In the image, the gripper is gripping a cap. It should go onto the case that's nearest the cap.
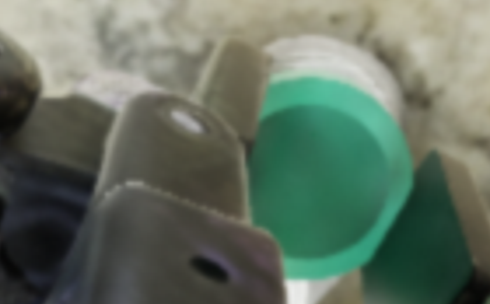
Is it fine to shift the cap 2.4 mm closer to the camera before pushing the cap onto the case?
Not yet. Swing the cap's back end 5 degrees left and 9 degrees farther from the camera, pivoting on its leading end. Then make that move, and slide it straight on.
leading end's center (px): (305, 167)
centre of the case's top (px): (311, 145)
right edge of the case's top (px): (395, 156)
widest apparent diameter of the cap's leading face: 199 px
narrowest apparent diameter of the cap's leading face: 190 px
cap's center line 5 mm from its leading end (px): (307, 176)
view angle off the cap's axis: 16 degrees
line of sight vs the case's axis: 22 degrees
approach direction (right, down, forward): [-0.01, -0.36, 0.93]
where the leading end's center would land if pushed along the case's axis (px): (307, 158)
